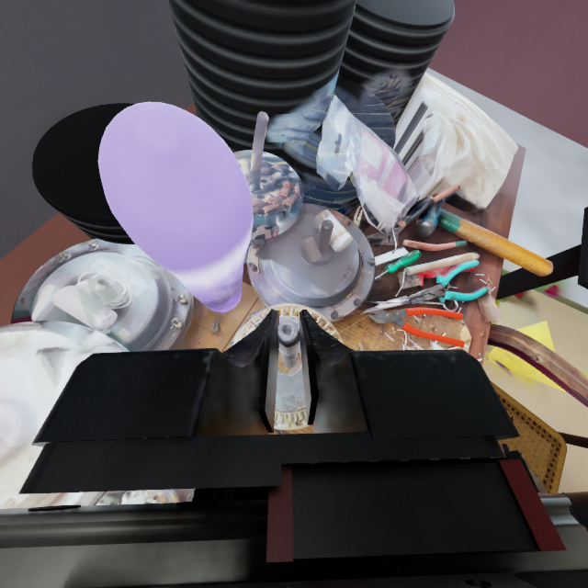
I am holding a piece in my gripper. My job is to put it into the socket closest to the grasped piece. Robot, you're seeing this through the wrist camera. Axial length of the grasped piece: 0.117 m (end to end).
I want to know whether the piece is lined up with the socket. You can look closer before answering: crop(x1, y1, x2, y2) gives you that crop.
crop(260, 320, 360, 420)
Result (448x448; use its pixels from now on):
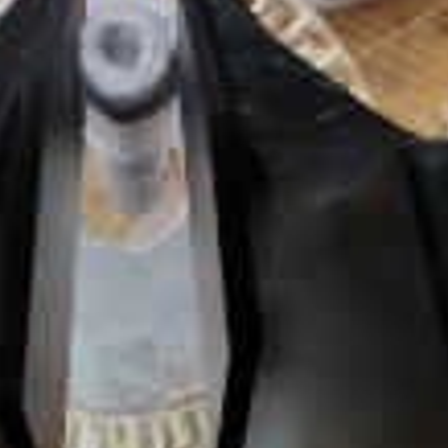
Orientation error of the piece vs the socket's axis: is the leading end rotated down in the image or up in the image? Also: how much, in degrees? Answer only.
down, 6 deg
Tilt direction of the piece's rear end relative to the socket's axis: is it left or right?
left
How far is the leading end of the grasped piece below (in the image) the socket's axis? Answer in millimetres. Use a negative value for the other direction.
0
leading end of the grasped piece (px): (134, 184)
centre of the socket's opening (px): (132, 186)
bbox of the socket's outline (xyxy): [73, 126, 189, 248]
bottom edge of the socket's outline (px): (131, 249)
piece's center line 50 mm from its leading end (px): (131, 143)
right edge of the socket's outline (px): (190, 187)
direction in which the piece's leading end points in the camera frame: [0.00, 0.42, 0.91]
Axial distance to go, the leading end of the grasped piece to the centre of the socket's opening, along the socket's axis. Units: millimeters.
Unclear from nearly end-on: about 0 to 8 mm. A side view would help.
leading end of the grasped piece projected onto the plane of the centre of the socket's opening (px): (132, 185)
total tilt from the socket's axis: 9 deg
